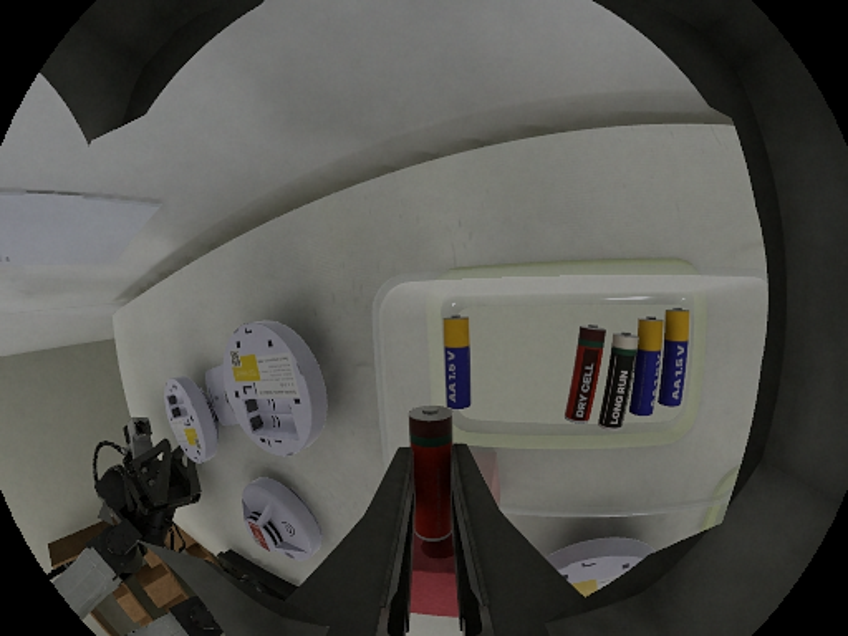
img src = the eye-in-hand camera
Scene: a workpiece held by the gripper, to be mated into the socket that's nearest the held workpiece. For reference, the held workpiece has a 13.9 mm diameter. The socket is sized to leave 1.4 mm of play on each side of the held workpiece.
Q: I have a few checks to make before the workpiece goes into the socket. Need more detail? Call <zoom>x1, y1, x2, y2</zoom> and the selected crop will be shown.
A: <zoom>350, 430, 530, 610</zoom>
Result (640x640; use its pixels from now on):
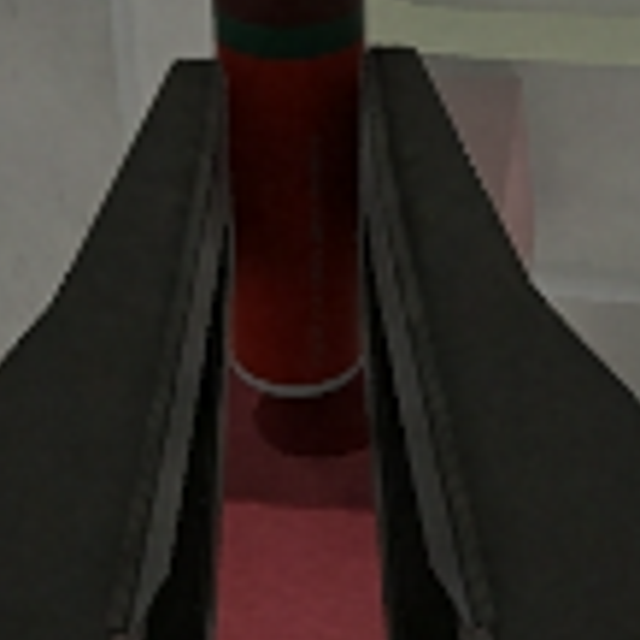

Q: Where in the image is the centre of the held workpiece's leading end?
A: (297, 354)

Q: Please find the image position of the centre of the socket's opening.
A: (328, 408)

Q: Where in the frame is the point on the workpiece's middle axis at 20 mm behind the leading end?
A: (294, 206)

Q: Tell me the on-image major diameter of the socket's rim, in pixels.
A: 150

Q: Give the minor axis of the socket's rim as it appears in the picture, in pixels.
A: 94

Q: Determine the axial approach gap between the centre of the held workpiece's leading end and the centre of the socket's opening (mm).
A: 11.8

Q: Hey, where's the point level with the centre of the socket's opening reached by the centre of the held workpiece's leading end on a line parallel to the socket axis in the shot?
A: (314, 429)

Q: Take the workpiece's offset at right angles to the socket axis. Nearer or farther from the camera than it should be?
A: nearer

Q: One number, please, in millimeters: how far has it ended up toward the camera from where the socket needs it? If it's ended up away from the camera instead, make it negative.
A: +3.1 mm

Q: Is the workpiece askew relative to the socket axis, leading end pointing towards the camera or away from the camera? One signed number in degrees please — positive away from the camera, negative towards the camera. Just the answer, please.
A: 2

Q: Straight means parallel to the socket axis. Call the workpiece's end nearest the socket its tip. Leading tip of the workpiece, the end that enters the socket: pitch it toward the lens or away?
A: Toward the lens

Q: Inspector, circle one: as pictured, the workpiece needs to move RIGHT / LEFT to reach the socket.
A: Right

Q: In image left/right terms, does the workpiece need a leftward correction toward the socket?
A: No

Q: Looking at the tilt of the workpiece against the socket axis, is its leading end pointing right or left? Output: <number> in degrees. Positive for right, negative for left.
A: -8
